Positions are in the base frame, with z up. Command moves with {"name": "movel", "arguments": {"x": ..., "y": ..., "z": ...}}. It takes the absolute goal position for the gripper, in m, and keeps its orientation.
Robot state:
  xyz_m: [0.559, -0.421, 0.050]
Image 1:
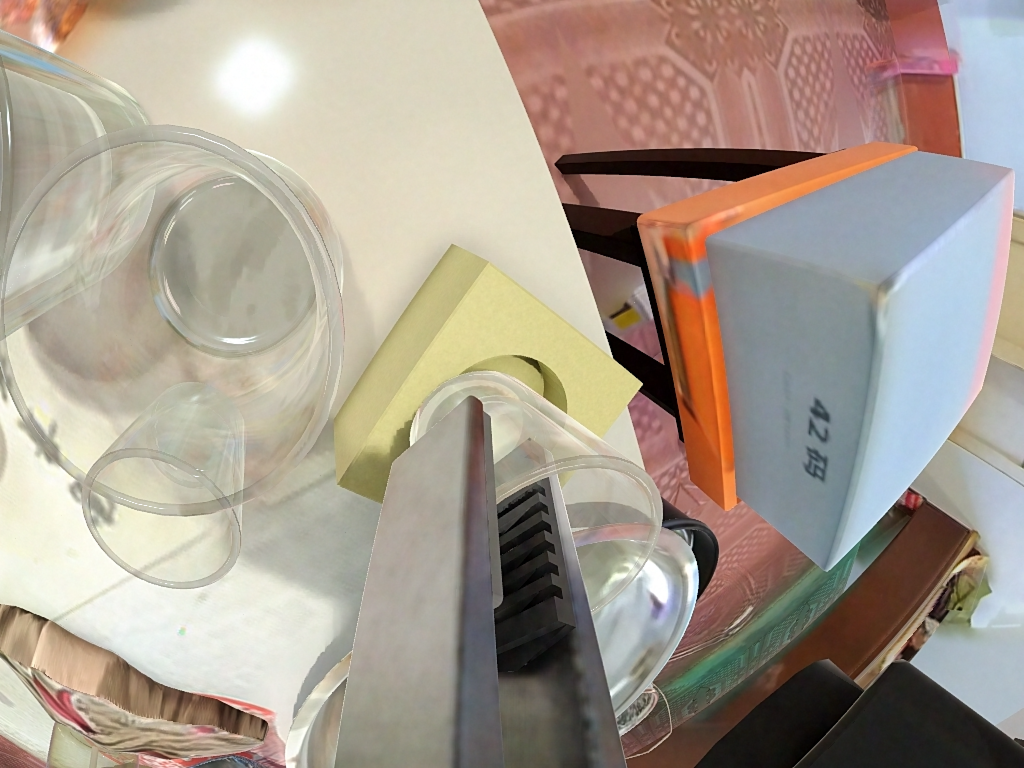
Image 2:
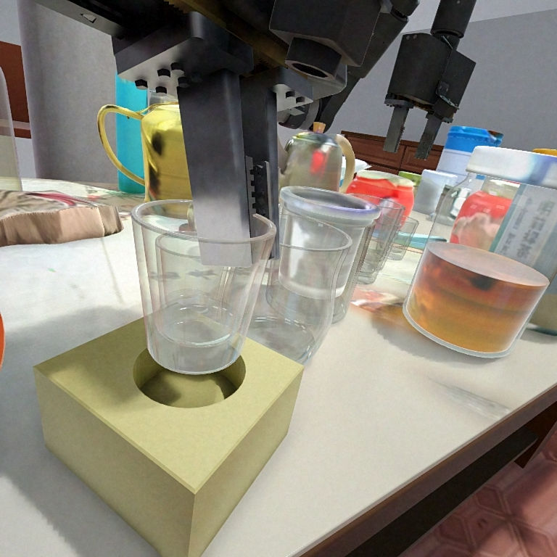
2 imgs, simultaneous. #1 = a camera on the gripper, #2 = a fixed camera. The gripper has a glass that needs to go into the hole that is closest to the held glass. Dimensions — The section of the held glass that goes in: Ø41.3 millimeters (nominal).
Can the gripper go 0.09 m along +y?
{"name": "movel", "arguments": {"x": 0.559, "y": -0.331, "z": 0.050}}
